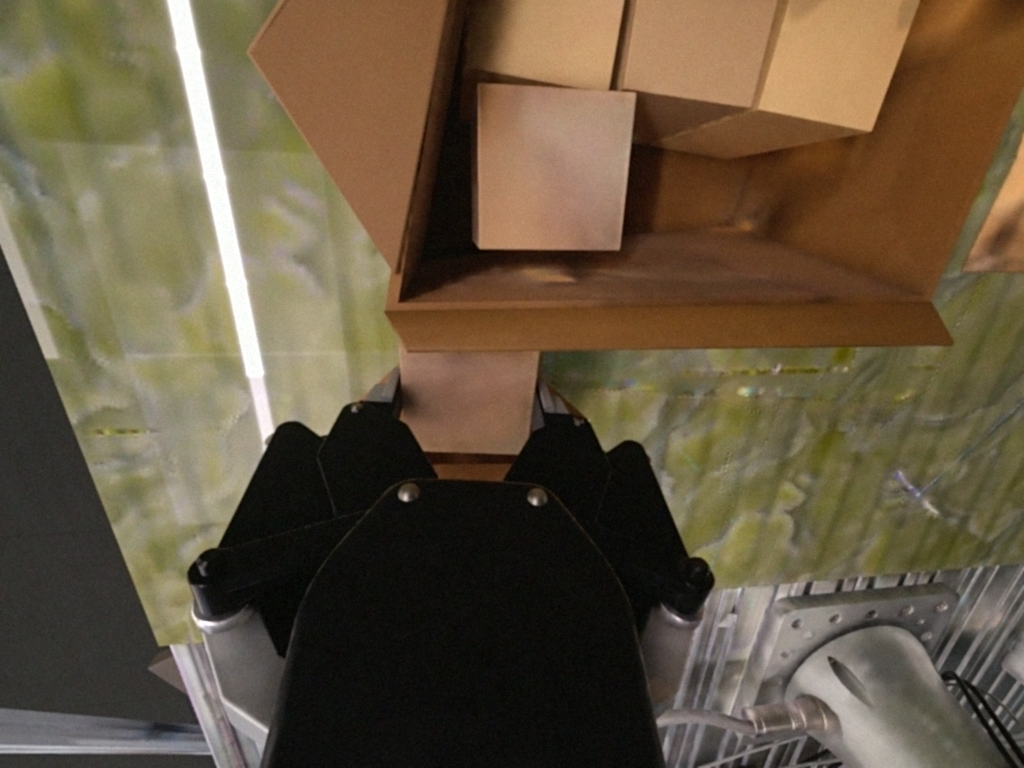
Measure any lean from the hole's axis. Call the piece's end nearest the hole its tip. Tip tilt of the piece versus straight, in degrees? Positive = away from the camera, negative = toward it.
-7.5°
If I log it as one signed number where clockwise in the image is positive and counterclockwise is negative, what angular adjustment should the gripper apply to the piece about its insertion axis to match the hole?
-3.1°
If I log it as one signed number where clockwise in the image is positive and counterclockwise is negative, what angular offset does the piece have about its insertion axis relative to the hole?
3.1°
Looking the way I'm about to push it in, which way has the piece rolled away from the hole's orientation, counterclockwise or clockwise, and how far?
Clockwise, 3.1°.
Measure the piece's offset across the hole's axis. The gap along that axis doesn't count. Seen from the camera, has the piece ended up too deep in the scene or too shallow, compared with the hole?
Too shallow
